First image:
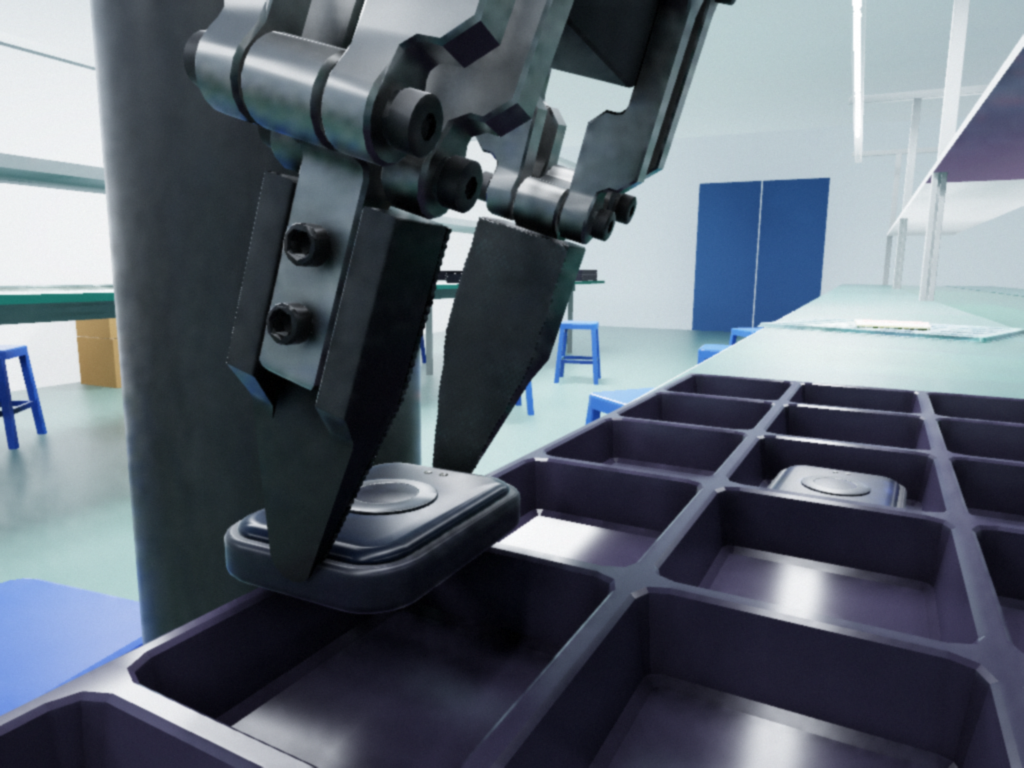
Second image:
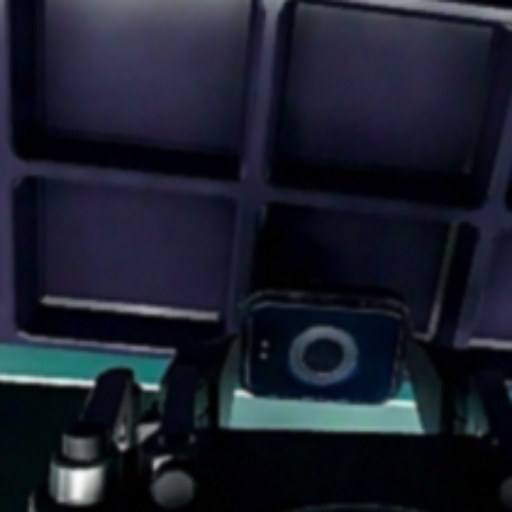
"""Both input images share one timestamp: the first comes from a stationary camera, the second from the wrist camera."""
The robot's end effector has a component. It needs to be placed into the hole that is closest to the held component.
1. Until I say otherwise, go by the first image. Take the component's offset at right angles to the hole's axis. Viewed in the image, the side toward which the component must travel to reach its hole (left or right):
Right
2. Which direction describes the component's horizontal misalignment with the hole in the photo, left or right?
Left
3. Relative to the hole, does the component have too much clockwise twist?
No.
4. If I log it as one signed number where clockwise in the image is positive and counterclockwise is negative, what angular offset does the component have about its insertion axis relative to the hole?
-2°
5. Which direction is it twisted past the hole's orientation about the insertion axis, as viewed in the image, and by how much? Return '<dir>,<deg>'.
counterclockwise,2
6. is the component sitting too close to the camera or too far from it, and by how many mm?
too far from the camera, 15 mm
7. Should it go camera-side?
Yes.
